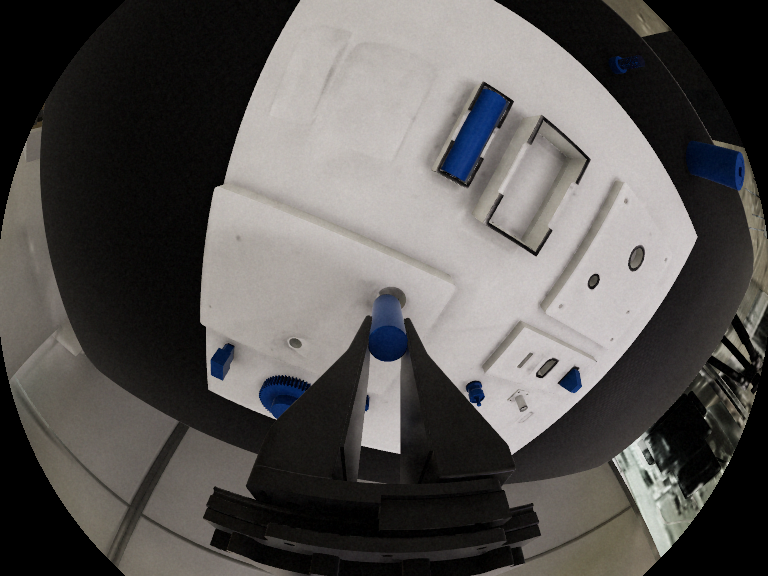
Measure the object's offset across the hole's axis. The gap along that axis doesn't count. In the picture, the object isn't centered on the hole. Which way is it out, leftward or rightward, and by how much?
Leftward, 2 mm
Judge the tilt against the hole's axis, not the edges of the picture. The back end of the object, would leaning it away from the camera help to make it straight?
Yes
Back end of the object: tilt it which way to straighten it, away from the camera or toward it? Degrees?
Away from the camera, 15°
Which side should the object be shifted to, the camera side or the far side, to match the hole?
The camera side, 2 mm.
